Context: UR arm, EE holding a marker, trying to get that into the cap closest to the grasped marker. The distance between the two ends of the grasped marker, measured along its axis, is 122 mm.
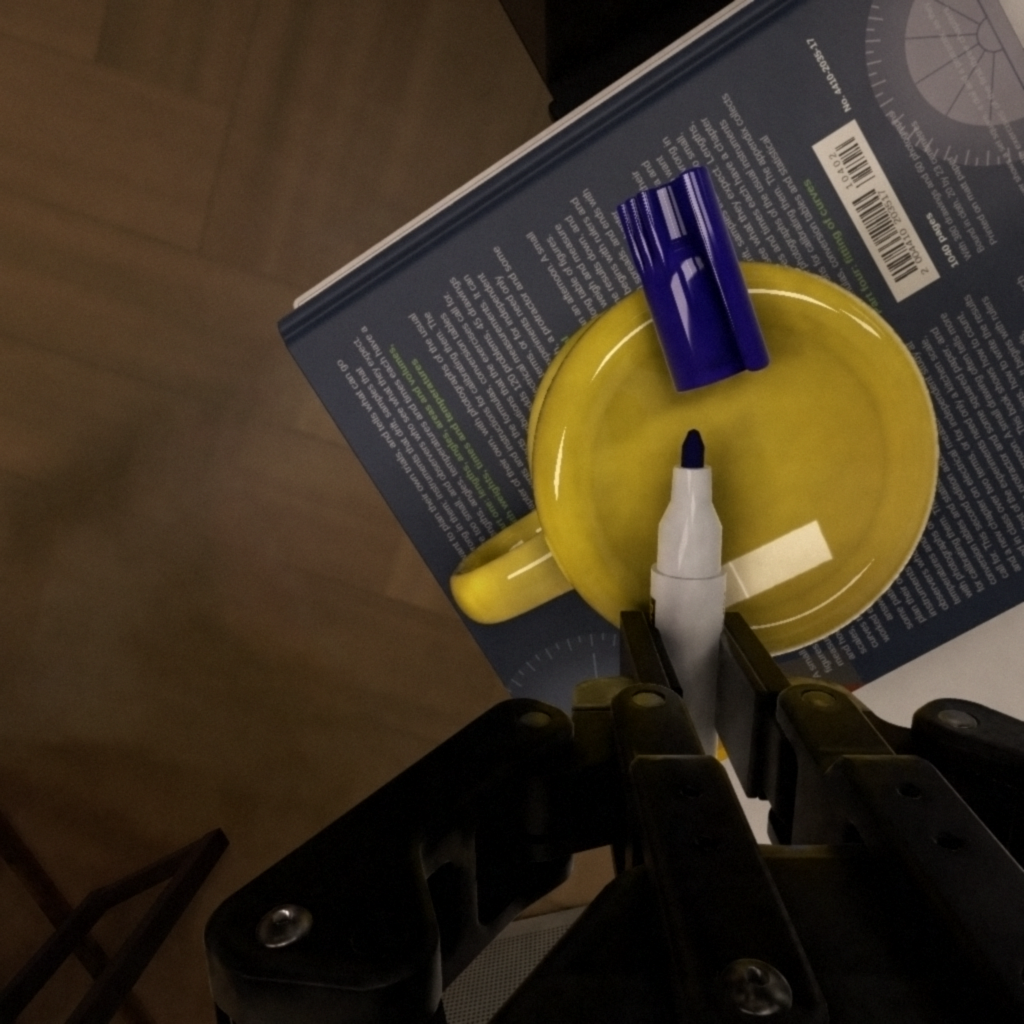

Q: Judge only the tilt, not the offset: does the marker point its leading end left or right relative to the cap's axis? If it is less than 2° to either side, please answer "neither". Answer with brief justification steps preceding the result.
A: Leading end at (693, 428)
50 mm back along its center line: (684, 667)
If it were straight, that would be at (769, 658)
The difference has a component of 83.5 px left
At about 4.93 px/mm, that's 83.5 / 4.93 = 16.9 mm
Its tail end leans asin(16.9 / 50) = 20° that way, so its leading end points right
=> right
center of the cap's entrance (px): (714, 379)
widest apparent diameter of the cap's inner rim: 70 px
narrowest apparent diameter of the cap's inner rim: 5 px
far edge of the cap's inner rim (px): (713, 377)
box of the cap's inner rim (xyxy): [682, 368, 748, 391]
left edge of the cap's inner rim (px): (682, 391)
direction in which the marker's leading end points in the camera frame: [-0.01, -0.98, -0.22]
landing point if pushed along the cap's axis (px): (682, 393)
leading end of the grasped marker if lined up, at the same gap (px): (726, 414)
